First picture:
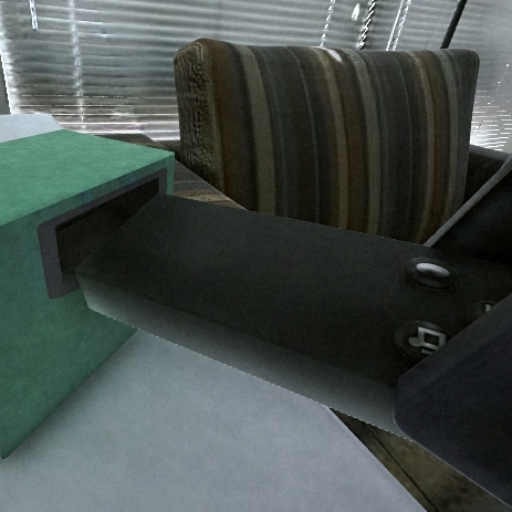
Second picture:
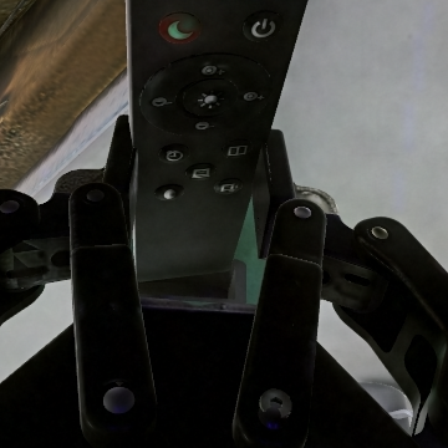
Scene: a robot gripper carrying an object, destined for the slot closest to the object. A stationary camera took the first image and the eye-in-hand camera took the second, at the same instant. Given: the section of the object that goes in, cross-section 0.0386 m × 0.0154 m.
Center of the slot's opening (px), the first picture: (116, 228)
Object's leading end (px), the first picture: (125, 248)
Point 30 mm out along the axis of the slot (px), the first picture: (218, 262)
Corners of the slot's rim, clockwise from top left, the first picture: (54, 226), (159, 176), (157, 229), (64, 292)
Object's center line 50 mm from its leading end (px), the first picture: (308, 303)
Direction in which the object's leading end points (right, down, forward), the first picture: [-0.86, -0.26, 0.43]
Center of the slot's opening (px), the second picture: (186, 276)
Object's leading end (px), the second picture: (181, 260)
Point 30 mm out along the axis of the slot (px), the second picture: (191, 239)
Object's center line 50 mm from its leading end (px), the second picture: (189, 197)
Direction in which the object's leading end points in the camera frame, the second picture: [-0.13, 0.55, 0.83]
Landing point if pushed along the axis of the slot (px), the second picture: (181, 261)
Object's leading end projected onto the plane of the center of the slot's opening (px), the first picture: (122, 247)
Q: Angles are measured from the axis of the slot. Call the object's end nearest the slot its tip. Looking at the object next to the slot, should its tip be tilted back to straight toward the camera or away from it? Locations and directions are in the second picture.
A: Its tip should be tilted back toward the camera.
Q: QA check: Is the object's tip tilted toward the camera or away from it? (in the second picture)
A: The tip is tilted 3° away from the camera.
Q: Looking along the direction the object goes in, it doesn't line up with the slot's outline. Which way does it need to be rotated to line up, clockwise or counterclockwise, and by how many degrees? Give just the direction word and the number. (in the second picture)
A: clockwise 11
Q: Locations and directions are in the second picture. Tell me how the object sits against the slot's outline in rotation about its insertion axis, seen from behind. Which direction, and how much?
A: Counterclockwise, 11 degrees
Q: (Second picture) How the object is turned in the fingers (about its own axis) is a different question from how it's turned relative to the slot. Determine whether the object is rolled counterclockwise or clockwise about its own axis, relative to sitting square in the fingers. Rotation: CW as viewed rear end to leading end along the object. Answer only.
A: Counterclockwise
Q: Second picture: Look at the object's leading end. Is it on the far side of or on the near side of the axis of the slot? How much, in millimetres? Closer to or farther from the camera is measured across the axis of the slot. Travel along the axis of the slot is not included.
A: Far side, 6.6 mm
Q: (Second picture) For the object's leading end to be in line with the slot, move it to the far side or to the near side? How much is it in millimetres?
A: Near side, 6.6 mm
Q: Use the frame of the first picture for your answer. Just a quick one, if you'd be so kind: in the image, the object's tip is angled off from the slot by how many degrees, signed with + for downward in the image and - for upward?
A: +3°
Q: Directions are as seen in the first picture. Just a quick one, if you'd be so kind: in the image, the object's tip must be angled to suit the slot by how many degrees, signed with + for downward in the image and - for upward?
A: -3°
